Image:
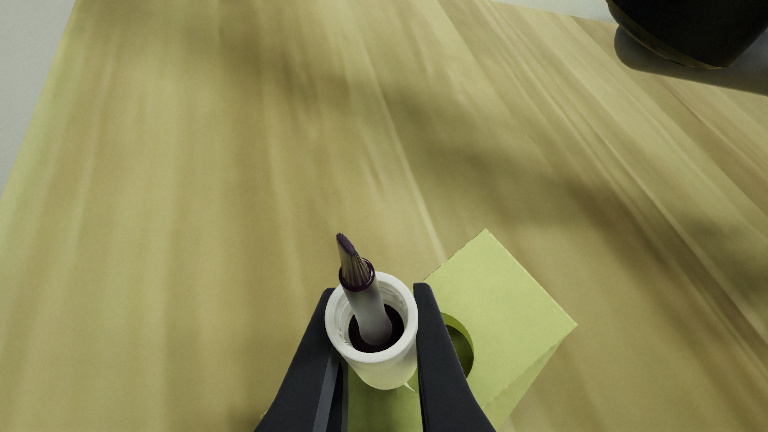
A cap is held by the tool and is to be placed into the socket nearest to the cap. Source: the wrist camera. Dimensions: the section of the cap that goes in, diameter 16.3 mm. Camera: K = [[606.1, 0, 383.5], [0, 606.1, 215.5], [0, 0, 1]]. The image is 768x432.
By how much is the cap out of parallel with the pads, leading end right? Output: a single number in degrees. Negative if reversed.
0
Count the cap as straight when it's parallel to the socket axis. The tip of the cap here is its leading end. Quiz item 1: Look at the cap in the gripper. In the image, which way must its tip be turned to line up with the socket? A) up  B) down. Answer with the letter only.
A
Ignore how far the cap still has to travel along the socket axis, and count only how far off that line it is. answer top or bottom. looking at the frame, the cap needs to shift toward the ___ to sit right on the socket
top
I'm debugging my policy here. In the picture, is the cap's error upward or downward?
Downward
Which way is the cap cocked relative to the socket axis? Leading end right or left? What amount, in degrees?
4 degrees left
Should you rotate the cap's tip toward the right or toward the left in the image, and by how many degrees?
Toward the right, 4°
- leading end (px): (385, 356)
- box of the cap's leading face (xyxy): [353, 324, 418, 389]
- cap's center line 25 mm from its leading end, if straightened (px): (369, 343)
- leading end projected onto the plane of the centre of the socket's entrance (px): (387, 357)
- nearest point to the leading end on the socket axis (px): (431, 351)
